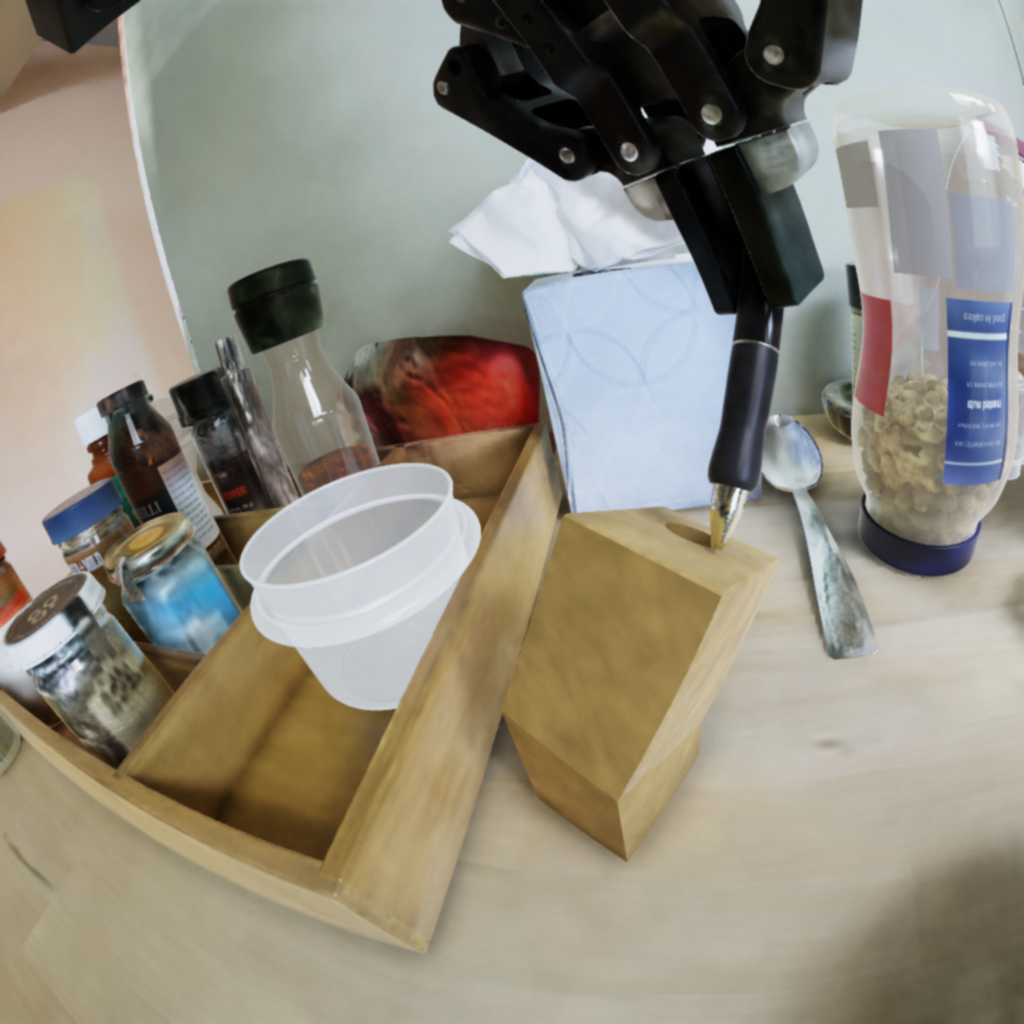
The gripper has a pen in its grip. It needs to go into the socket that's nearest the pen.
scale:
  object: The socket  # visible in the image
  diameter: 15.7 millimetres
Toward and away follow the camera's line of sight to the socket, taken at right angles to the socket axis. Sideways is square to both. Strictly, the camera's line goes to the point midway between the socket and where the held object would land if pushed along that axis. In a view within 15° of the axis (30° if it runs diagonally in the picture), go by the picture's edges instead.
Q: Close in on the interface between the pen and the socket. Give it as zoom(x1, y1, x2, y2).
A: zoom(600, 360, 870, 630)
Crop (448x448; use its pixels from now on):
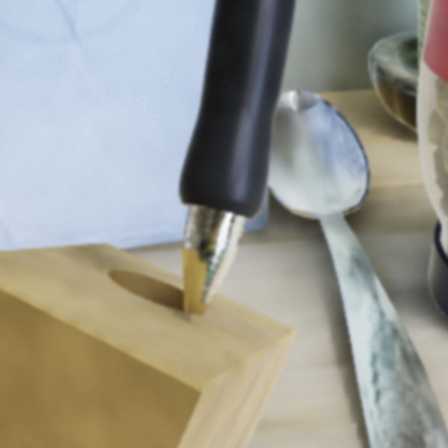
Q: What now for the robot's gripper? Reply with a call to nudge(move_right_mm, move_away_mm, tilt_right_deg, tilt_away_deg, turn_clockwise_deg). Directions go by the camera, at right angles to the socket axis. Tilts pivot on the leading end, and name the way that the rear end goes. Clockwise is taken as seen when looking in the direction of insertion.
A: nudge(-6.1, 10.4, 7, -9, 0)
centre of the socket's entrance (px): (157, 290)
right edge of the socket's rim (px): (205, 309)
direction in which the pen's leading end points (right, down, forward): [-0.21, 0.97, 0.09]
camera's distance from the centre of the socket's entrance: 12.6 cm
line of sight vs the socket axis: 78°
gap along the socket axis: 1 mm
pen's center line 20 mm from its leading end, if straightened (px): (243, 173)
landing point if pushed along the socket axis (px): (190, 321)
